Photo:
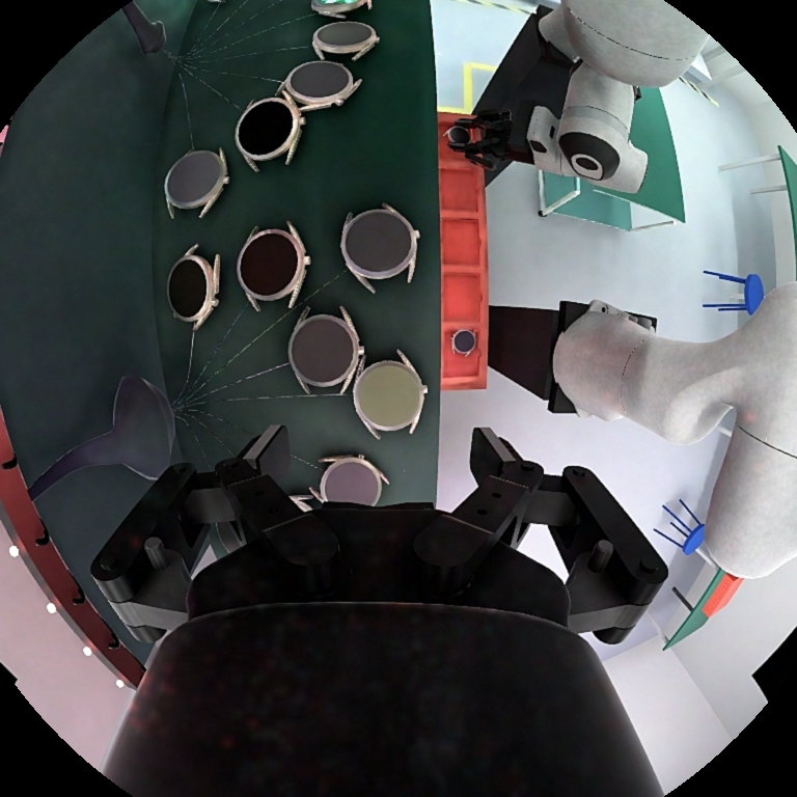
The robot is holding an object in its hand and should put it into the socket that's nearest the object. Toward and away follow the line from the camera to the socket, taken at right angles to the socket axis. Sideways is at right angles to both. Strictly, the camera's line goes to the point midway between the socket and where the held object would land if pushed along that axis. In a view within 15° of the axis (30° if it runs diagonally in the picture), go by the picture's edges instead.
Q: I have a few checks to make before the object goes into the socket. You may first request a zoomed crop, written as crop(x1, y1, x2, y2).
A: crop(390, 80, 500, 190)
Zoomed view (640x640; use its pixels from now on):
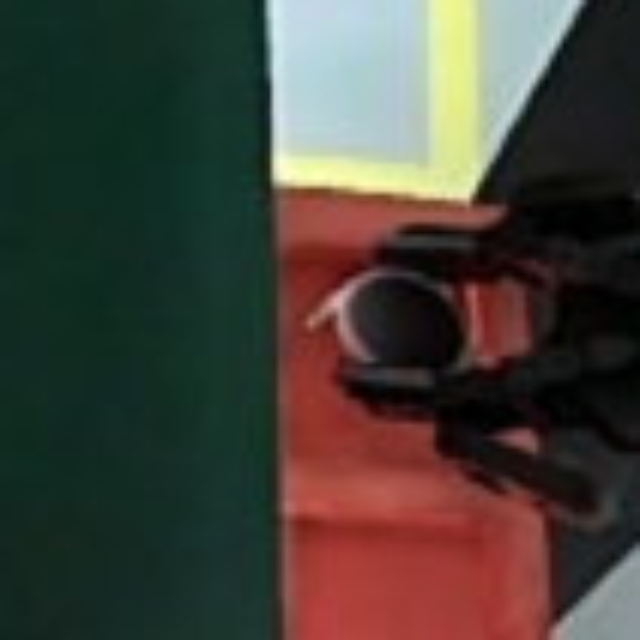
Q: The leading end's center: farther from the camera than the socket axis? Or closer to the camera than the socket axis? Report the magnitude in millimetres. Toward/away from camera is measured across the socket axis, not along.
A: Can't tell exactly from this view: somewhere between 0.0 mm and 11.0 mm farther. I'd look again from closer, or from another side.
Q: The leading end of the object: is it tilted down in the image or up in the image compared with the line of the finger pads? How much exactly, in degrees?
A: Hard to tell from this view: somewhere between 20 degrees up and 33 degrees down. A closer look or another angle would help.
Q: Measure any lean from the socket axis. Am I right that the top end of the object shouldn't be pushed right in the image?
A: Yes
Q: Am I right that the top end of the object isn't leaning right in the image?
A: No
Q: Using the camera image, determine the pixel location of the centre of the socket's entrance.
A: (378, 356)
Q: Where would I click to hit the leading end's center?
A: (394, 338)
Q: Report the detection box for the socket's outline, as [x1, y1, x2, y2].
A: [250, 238, 505, 482]
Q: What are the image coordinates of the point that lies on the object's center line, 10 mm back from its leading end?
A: (407, 326)
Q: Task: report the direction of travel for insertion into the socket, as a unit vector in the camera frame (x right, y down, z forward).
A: [-0.07, -0.28, 0.96]
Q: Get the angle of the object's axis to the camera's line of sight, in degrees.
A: 37
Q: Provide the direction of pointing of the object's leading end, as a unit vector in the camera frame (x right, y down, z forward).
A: [-0.26, -0.30, 0.92]
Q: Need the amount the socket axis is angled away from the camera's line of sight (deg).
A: 31
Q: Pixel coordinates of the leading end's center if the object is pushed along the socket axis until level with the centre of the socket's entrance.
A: (389, 348)
